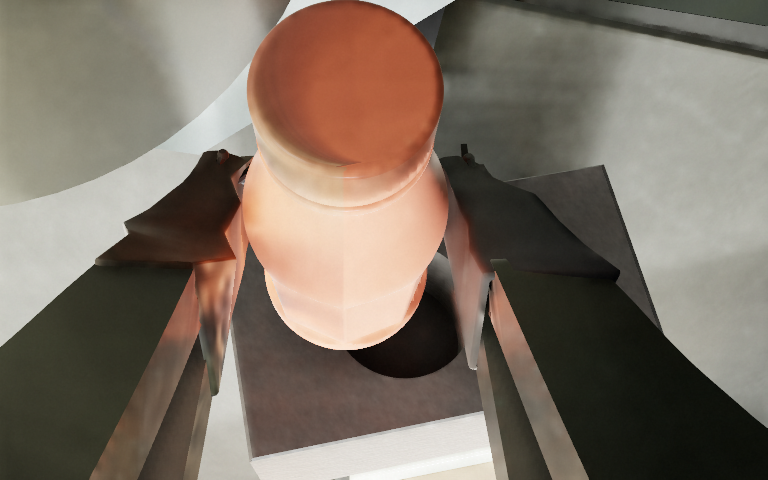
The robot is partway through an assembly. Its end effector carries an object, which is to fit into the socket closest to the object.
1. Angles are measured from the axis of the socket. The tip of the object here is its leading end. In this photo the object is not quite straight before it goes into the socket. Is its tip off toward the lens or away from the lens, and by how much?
Away from the lens, 7°
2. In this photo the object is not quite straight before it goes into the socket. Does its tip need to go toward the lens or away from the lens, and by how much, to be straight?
Toward the lens, 7°
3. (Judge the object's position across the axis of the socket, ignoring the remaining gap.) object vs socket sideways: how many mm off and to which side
12 mm, left
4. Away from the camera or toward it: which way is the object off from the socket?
toward
